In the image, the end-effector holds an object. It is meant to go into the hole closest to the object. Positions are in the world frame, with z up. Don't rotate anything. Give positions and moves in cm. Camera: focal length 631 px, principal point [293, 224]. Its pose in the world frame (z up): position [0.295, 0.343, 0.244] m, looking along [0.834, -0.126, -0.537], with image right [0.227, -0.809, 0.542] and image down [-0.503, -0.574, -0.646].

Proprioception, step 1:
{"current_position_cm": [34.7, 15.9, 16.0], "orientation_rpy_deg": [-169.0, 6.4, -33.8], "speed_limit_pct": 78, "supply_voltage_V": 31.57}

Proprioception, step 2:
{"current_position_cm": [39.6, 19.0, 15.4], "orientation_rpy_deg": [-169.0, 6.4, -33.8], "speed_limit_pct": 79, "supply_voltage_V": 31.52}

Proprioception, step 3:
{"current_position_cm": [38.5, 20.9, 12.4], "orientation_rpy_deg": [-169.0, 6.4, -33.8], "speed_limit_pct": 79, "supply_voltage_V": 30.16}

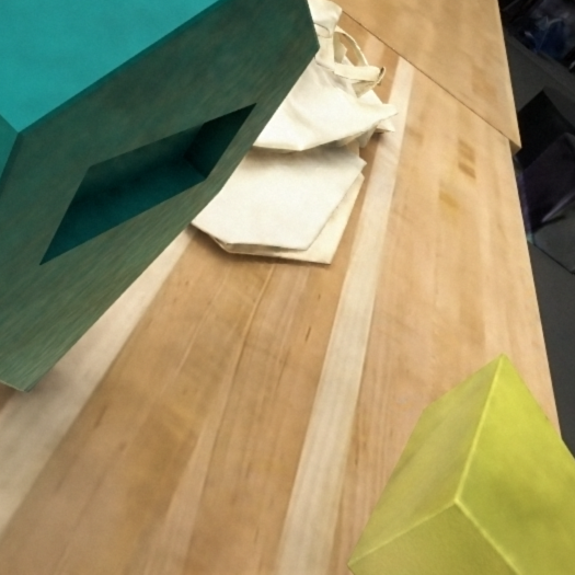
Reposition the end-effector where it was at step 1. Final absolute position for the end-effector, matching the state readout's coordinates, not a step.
[34.7, 15.9, 16.0]
